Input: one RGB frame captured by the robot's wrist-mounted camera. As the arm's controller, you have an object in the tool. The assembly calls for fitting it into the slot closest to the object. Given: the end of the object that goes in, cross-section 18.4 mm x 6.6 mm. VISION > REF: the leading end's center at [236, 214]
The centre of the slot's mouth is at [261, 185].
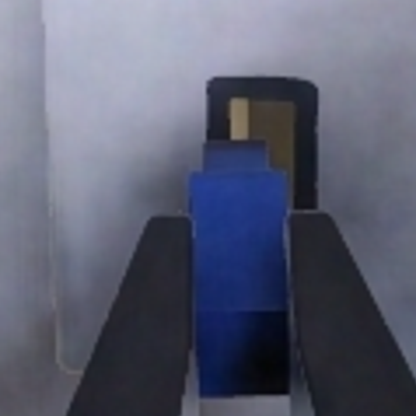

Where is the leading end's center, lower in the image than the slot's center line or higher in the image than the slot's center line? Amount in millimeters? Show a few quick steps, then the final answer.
Leading end at [236, 214], slot at [261, 185]
Gap along the axis ≈ 3.3 mm
Pushed straight in, it lands at [242, 205]
Its miss has a component of 21.2 px down in the image
Scale that way ≈ 8.66 px/mm
Offset = 21.2 / 8.66 = 2.4 mm
=> lower, 2.4 mm

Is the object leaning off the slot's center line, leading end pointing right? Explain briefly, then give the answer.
Leading end at [236, 214]
20 mm back along its center line: [242, 319]
If it were straight, that would be at [195, 277]
The difference has a component of 45.7 px right
At about 10.25 px/mm, that's 45.7 / 10.25 = 4.5 mm
Its tail end leans asin(4.5 / 20) = 13° that way, so its leading end points left
=> no

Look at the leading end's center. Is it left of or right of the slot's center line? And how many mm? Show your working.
Leading end at [236, 214], slot at [261, 185]
Gap along the axis ≈ 3.3 mm
Pushed straight in, it lands at [242, 205]
Its miss has a component of 17.9 px left
Scale that way ≈ 8.93 px/mm
Offset = 17.9 / 8.93 = 2.0 mm
=> left, 2.0 mm

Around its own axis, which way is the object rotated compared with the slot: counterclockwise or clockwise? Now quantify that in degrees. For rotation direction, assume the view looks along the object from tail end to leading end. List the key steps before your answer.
Across its leading end, its midline runs from [206, 215] to [267, 213]
Matched to the slot, that would run from [206, 215] to [267, 213]
So it's rolled about 0°
=> 0°

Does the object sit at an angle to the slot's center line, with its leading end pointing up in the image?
yes

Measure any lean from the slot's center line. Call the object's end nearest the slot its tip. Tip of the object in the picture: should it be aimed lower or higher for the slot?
lower
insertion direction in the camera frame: [0.24, -0.27, 0.93]
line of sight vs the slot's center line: 20°
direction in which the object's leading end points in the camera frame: [0.01, -0.48, 0.88]
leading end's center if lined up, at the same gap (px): [255, 194]
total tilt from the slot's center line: 18°
